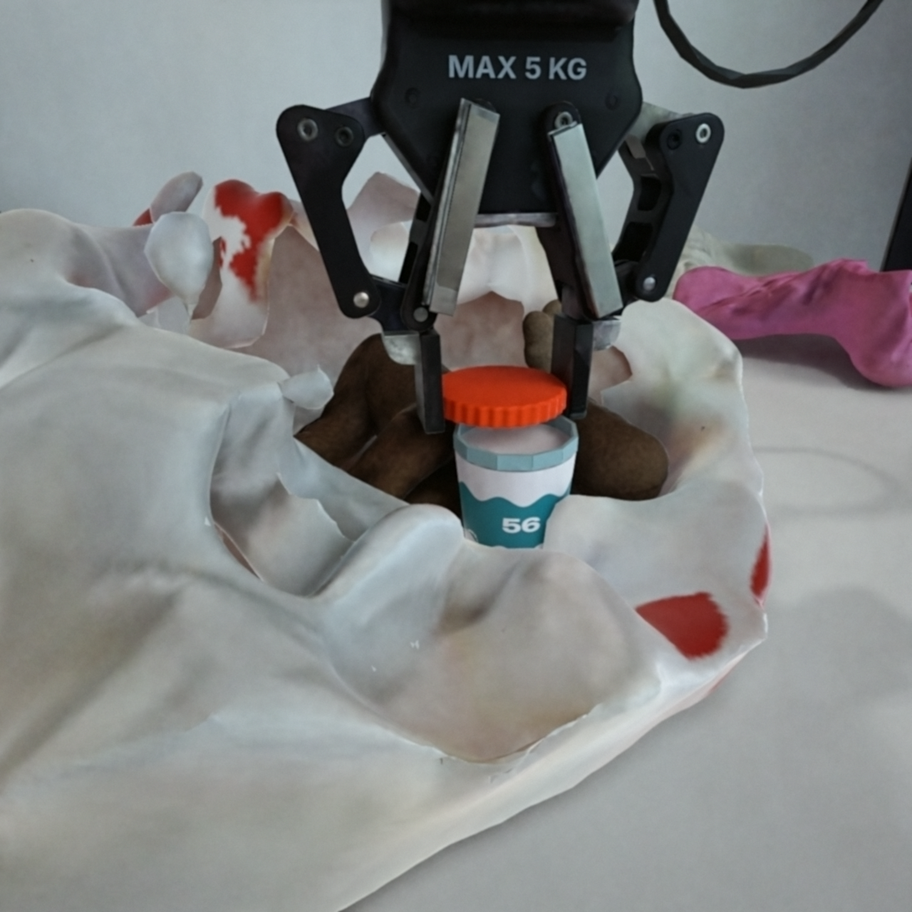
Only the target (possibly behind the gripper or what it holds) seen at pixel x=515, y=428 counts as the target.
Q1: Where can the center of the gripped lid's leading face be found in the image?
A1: [498, 403]
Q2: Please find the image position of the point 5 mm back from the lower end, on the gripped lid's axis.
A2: [498, 391]
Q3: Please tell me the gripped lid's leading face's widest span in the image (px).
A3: 134 px
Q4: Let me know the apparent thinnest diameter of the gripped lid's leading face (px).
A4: 47 px
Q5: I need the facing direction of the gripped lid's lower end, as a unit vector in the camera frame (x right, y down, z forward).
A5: [0.02, 0.90, 0.43]
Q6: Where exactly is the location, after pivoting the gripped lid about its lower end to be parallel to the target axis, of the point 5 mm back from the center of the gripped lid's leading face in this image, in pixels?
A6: [498, 391]
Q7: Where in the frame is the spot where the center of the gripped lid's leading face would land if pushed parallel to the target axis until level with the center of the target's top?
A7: [498, 413]
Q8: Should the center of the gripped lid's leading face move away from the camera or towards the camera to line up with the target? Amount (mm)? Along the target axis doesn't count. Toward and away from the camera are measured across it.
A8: towards, 15.1 mm
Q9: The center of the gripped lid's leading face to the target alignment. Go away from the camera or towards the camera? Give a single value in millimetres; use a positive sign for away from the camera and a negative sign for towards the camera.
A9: -15.1
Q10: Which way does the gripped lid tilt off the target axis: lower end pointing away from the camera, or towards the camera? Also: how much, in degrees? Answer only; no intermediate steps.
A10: towards, 1°
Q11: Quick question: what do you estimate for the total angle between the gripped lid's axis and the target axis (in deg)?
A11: 1°
